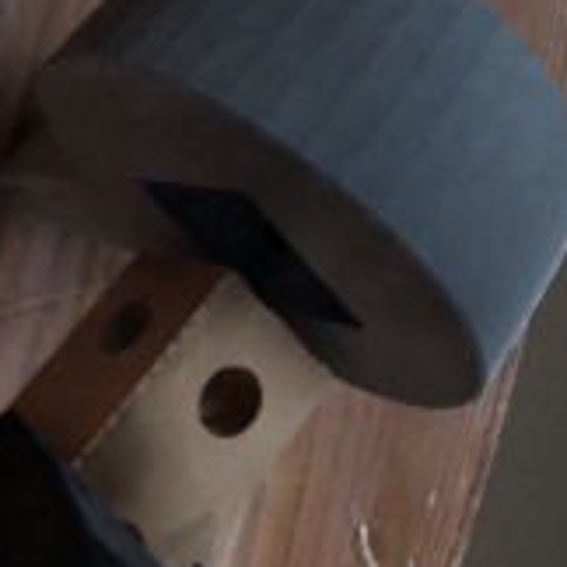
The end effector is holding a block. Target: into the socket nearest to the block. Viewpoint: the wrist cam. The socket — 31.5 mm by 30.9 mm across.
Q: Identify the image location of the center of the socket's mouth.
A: (245, 252)

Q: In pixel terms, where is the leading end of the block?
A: (236, 311)

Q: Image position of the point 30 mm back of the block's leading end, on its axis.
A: (127, 448)

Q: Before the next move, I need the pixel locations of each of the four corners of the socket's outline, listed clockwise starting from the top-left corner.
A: (131, 177), (243, 191), (367, 331), (246, 297)

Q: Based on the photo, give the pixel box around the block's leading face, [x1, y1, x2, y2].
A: [140, 246, 337, 378]

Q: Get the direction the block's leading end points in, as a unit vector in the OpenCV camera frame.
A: [0.61, -0.70, 0.38]

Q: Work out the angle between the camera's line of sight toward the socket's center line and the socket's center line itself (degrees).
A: 74°

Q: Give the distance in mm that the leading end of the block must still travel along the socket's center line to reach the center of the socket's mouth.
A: 3.0 mm

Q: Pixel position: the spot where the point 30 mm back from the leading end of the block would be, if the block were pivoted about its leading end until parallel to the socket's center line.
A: (128, 449)

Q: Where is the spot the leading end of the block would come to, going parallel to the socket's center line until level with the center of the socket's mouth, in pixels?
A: (246, 297)

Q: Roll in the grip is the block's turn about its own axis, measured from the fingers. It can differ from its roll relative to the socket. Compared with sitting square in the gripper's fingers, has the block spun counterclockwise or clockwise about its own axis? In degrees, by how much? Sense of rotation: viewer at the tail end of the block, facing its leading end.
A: Clockwise, 1°

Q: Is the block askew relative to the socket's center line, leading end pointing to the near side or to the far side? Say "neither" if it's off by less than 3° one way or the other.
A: neither

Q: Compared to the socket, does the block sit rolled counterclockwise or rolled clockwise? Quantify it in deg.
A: Counterclockwise, 1°

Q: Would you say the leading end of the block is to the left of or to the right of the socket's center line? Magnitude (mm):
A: Right, 4.6 mm

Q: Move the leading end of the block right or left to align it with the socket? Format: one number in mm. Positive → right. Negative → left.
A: -4.6

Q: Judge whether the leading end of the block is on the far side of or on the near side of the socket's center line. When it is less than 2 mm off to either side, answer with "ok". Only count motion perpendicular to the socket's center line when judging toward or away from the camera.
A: Far side

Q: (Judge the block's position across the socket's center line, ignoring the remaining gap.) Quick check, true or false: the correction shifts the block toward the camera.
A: True

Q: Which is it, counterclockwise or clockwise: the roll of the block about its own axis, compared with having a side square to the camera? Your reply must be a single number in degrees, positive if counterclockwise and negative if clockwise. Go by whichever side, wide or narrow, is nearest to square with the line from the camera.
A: -33
